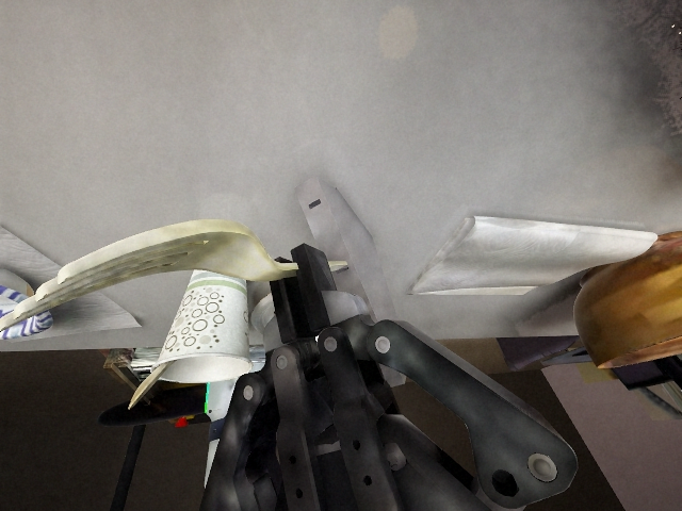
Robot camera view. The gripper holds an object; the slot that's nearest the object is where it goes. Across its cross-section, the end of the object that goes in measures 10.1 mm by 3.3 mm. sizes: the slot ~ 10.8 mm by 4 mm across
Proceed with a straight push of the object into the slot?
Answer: Not yet. Twist the object 3.3 degrees clockwise, as seen from its back end. Move the object 2.6 mm down in the image and 4.1 mm away from the camera. Then guide it straight in.
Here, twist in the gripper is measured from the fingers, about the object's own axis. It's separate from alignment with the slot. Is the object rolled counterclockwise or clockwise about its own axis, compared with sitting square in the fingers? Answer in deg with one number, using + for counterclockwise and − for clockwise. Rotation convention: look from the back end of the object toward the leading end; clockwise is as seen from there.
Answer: 2.1
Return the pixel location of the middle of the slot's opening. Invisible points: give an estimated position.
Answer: (341, 269)
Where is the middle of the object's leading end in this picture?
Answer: (341, 265)
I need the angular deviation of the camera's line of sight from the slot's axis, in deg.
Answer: 19.2 degrees
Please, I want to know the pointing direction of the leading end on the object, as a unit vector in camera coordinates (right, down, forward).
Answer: [0.31, 0.01, 0.95]
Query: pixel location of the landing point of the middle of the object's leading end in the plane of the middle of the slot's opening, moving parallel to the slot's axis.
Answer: (346, 264)
